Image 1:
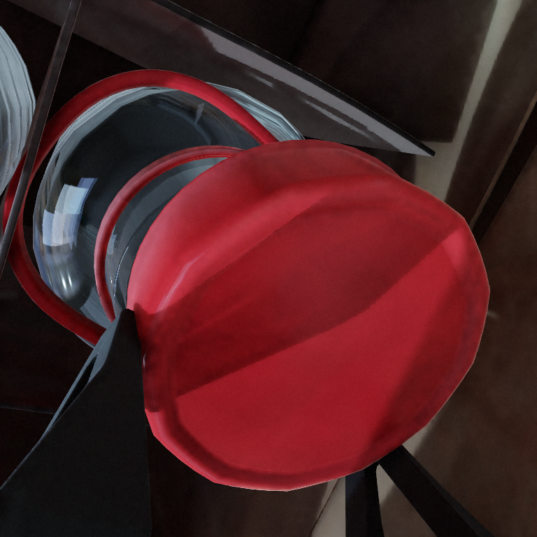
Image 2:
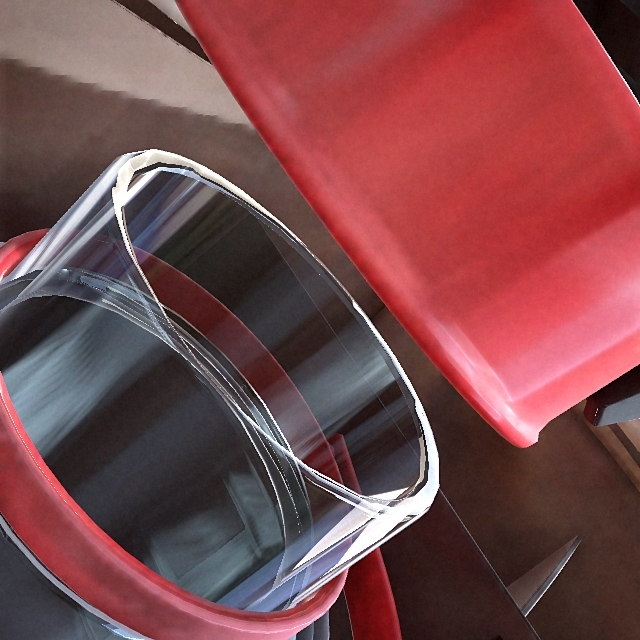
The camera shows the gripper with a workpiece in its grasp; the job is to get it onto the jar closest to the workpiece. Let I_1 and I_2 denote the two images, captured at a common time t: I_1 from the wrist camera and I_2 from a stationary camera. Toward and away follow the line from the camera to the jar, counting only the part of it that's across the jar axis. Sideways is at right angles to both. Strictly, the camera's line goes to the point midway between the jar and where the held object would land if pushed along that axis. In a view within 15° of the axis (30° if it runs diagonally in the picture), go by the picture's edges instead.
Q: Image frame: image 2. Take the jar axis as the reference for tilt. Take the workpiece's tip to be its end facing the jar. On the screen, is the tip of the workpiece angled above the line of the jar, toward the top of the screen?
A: Yes
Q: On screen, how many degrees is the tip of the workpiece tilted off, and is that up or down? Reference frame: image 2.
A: 5.0°, up
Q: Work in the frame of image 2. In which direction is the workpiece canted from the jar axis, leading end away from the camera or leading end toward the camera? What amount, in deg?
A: 4.8° toward
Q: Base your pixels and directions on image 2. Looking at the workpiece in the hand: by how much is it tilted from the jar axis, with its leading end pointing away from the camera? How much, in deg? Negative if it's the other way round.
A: -4.8
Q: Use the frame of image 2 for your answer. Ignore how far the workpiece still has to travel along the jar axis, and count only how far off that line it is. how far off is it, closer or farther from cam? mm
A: closer, 9.7 mm
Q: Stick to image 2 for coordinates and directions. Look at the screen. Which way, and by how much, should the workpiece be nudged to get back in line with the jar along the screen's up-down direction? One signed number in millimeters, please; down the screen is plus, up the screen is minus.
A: +9.0 mm
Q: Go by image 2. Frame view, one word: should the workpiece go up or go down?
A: down
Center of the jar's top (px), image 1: (241, 295)
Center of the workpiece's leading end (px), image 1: (290, 298)
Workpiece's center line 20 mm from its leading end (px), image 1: (310, 329)
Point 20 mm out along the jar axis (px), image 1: (258, 316)
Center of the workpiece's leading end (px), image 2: (356, 203)
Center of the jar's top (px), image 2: (295, 316)
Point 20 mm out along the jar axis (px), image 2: (362, 257)
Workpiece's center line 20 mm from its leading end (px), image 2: (442, 138)
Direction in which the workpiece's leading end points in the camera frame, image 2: [-0.79, 0.57, 0.22]
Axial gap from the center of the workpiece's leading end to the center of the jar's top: 28.2 mm
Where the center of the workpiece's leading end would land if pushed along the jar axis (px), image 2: (255, 295)
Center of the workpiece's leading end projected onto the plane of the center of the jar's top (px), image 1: (261, 270)
